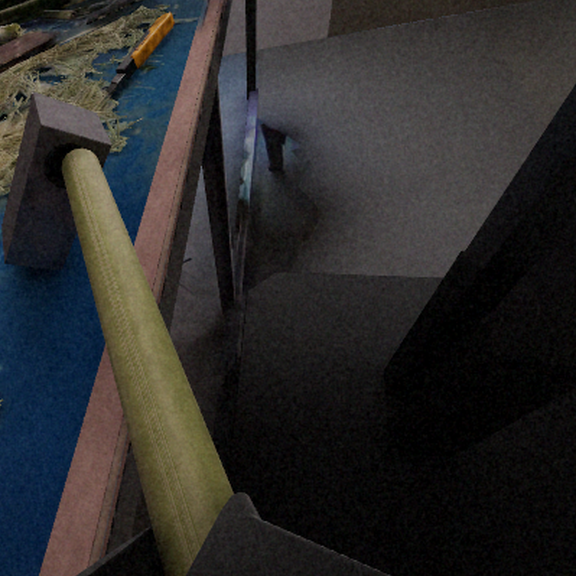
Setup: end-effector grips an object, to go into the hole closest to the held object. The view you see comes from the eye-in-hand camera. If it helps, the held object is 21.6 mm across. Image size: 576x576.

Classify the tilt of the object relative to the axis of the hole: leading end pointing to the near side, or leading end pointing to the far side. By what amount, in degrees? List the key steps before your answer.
Leading end at (80, 166)
50 mm back along its center line: (97, 217)
If it were straight, that would be at (99, 221)
The difference has a component of 5.0 px to the near side
At about 1.66 px/mm, that's 5.0 / 1.66 = 3.0 mm
Its tail end leans asin(3.0 / 50) = 3° that way, so its leading end points to the far side
Answer: Far side, 3°
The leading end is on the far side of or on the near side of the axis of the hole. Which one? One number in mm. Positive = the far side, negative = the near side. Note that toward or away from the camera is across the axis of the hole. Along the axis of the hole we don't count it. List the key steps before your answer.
Leading end at (80, 166), hole at (68, 167)
Gap along the axis ≈ 3.9 mm
Pushed straight in, it lands at (79, 163)
Its miss has a component of 0.4 px to the near side
Scale that way ≈ 1.6 px/mm
Offset = 0.4 / 1.6 = 0.2 mm
Answer: -0.2
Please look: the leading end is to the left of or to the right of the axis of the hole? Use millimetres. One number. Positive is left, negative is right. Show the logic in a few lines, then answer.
Leading end at (80, 166), hole at (68, 167)
Gap along the axis ≈ 3.9 mm
Pushed straight in, it lands at (79, 163)
Its miss has a component of 11.2 px right
Scale that way ≈ 1.76 px/mm
Offset = 11.2 / 1.76 = 6.4 mm
Answer: -6.4
